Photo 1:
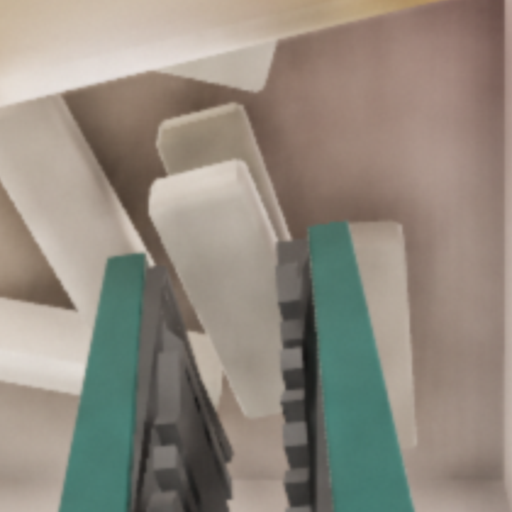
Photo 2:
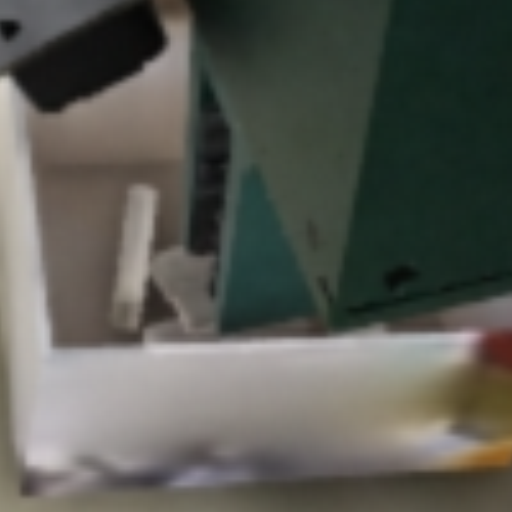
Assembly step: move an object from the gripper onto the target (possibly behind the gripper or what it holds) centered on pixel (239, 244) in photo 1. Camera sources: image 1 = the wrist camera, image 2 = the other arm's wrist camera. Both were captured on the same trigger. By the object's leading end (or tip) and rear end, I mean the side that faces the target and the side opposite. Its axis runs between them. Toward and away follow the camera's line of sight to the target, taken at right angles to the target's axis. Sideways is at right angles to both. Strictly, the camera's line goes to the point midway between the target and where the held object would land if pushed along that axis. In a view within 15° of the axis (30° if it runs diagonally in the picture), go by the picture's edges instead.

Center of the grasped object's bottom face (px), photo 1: (244, 277)
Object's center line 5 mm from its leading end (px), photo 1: (244, 309)
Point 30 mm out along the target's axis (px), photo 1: (234, 423)
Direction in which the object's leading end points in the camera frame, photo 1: [0.09, -0.52, 0.85]
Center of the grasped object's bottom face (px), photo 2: (255, 295)
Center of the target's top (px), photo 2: (227, 325)
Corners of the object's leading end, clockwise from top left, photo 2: (170, 300), (318, 252), (342, 289), (191, 338)
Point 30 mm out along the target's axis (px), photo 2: (253, 231)
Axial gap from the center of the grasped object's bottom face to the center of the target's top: 11.2 mm
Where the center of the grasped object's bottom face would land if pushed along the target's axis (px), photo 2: (246, 328)
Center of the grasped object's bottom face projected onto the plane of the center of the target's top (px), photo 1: (246, 219)

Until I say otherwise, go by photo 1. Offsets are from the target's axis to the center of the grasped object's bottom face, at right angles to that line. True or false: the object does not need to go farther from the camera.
False

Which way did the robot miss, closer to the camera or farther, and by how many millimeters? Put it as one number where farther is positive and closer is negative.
-3.7 mm

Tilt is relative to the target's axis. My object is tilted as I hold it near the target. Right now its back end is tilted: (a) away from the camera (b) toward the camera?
a

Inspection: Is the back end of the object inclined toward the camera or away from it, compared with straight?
The back end is inclined 5° away from the camera.

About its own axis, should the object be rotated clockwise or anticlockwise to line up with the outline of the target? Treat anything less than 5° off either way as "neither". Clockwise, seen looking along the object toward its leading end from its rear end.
neither

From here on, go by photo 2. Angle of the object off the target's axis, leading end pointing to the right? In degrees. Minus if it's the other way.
4

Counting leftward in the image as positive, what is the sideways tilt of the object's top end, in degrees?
4°

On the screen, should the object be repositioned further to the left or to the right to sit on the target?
It should be repositioned further to the left.

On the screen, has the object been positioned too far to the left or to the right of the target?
It has been positioned too far to the right.
